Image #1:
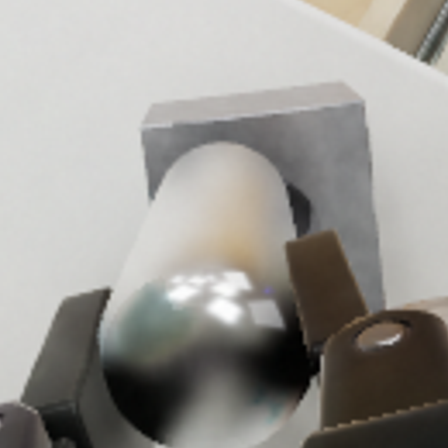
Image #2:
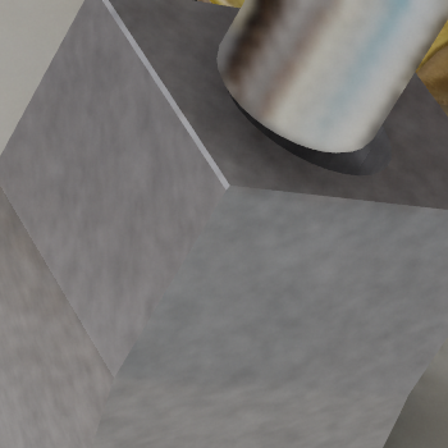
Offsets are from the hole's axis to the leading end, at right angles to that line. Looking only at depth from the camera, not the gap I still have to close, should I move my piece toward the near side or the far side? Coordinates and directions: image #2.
Toward the far side.

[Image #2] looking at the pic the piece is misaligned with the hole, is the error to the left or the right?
to the left

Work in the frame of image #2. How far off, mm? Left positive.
3.1 mm

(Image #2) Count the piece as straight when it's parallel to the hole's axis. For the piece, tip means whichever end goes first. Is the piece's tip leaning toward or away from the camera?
It's leaning away from the camera.

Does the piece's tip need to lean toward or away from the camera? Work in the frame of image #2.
It needs to lean toward the camera.
